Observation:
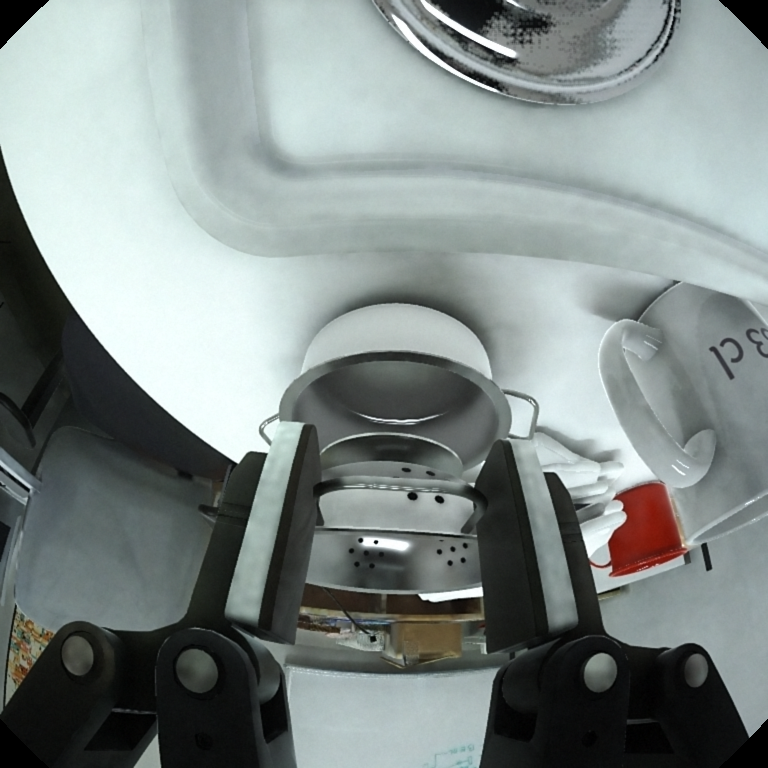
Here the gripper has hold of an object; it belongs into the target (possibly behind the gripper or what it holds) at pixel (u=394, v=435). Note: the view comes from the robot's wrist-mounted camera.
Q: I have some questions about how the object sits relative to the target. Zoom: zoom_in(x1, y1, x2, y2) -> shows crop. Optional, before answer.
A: zoom_in(210, 220, 640, 650)
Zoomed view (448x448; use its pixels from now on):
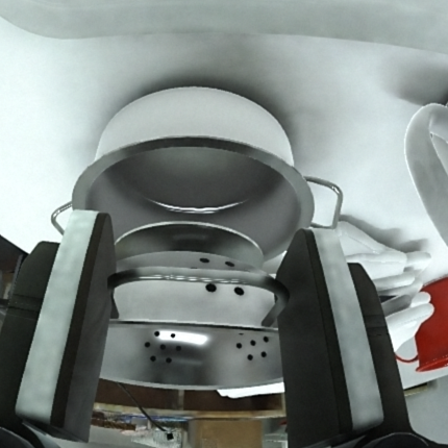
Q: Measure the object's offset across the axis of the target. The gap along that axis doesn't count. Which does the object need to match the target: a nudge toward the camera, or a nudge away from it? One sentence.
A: It needs a nudge away from the camera.
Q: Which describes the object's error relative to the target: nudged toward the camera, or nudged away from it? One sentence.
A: It's nudged toward the camera.
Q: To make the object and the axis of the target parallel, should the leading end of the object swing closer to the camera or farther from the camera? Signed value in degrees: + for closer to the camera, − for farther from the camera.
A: 1
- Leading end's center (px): (187, 263)
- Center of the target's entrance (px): (192, 224)
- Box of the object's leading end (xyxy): [111, 221, 263, 292]
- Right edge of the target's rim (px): (299, 227)
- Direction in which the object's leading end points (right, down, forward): [0.05, -0.75, 0.66]
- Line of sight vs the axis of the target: 58 degrees
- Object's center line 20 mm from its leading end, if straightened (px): (184, 313)
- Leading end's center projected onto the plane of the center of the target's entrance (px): (189, 218)
